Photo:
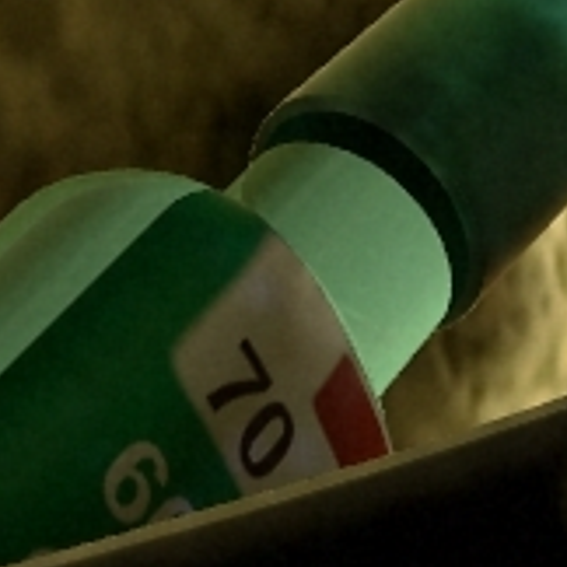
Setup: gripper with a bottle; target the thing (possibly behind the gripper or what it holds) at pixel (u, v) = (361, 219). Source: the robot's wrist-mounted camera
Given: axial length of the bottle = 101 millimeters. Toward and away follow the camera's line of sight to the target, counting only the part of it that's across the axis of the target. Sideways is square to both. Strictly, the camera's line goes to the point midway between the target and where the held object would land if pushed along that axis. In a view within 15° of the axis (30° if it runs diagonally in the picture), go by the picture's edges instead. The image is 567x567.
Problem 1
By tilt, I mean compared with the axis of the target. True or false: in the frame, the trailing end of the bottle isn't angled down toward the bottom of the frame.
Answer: False

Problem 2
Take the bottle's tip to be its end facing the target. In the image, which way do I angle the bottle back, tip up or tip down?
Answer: Tip down

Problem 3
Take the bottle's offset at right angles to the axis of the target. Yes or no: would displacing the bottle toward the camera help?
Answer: No

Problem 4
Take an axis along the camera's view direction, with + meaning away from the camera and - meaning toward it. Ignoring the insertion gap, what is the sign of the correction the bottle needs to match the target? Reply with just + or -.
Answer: +
